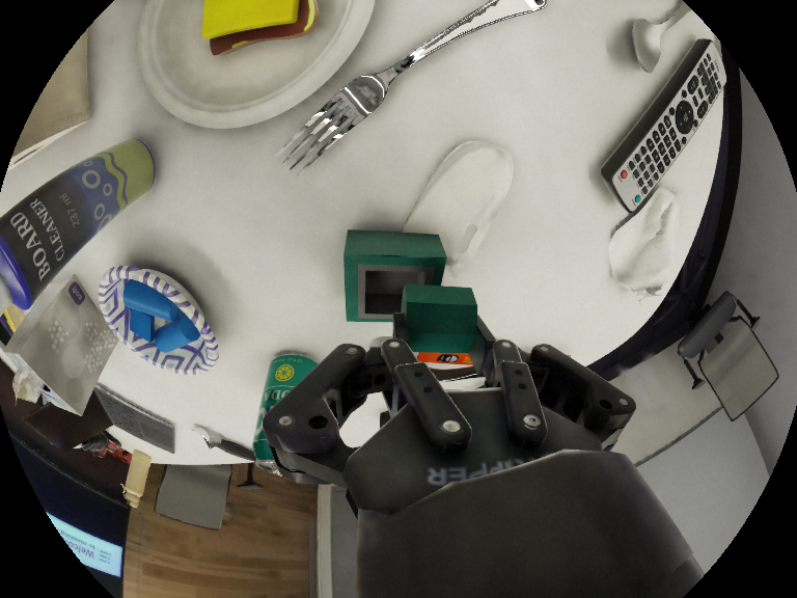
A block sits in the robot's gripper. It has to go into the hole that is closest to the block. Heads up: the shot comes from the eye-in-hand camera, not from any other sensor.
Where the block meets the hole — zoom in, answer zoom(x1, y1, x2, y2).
zoom(340, 180, 560, 400)
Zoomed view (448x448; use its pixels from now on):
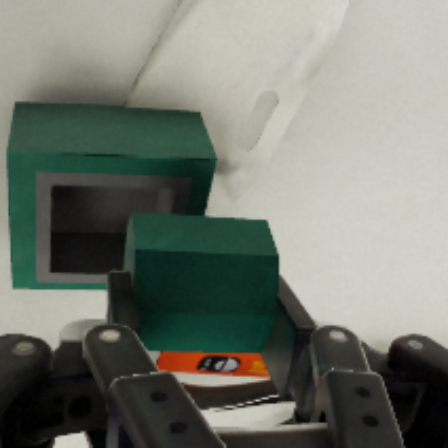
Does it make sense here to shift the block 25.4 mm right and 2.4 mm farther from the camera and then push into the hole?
No. That move goes the wrong way. Tilt the block's back end 3 degrees right and 2 degrees farther from the camera, pivoting on its leading end. Shift the block 25.4 mm left and 2.4 mm farther from the camera. Then slide it straight in.
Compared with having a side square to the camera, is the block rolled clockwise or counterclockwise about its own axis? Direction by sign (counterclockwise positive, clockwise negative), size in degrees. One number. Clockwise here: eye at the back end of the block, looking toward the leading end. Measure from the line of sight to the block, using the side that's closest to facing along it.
-16
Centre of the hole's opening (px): (109, 233)
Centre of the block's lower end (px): (187, 242)
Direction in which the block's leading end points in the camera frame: [-0.02, -0.64, 0.77]
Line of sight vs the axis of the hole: 41 degrees
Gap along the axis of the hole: 13.5 mm
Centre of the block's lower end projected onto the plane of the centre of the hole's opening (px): (181, 216)
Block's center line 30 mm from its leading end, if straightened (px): (203, 311)
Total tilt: 4 degrees
